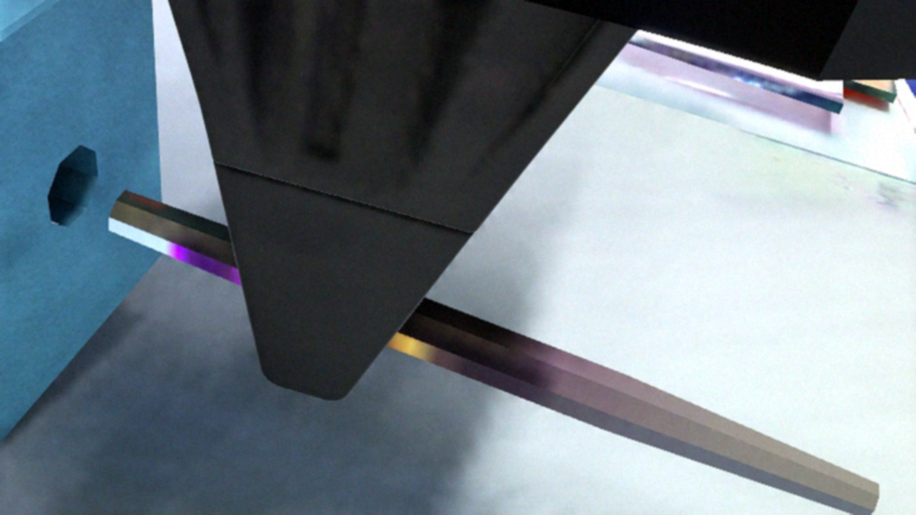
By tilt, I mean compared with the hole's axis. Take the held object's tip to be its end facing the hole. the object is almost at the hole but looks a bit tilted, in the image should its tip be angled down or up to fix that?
its tip should be angled down.

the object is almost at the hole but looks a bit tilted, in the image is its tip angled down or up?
its tip is angled up.

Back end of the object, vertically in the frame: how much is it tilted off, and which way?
2°, down

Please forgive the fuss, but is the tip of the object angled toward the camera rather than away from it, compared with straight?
Yes

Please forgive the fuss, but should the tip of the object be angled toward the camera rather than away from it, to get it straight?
No

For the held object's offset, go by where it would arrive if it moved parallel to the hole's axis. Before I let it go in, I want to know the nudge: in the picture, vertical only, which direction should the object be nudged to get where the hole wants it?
Up

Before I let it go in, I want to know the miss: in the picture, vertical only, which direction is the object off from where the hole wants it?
Down

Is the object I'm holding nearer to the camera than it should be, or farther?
It's farther than it should be.
